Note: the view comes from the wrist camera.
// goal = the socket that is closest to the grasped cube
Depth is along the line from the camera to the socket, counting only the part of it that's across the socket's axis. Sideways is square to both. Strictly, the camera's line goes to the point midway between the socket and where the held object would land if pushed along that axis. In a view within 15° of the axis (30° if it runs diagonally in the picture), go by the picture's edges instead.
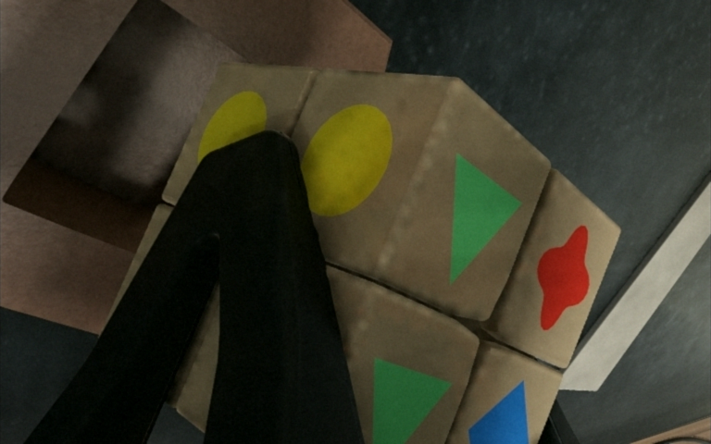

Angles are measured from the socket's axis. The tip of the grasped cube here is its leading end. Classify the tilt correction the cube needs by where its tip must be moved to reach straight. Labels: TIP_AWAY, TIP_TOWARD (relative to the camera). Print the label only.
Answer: TIP_TOWARD
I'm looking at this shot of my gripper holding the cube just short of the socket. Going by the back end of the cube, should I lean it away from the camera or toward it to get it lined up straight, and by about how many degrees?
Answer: Away from the camera, 8°
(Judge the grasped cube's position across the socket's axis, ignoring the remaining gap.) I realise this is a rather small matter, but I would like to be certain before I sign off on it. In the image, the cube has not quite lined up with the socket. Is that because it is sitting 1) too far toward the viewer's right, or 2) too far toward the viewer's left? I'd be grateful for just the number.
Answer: 1
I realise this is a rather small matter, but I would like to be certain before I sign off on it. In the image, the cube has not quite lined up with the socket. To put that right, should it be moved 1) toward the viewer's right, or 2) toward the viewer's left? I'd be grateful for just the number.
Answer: 2
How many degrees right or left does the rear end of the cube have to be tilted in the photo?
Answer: 19° left.
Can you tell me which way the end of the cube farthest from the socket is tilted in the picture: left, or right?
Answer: Right
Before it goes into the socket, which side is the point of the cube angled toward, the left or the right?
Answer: It's angled toward the left.
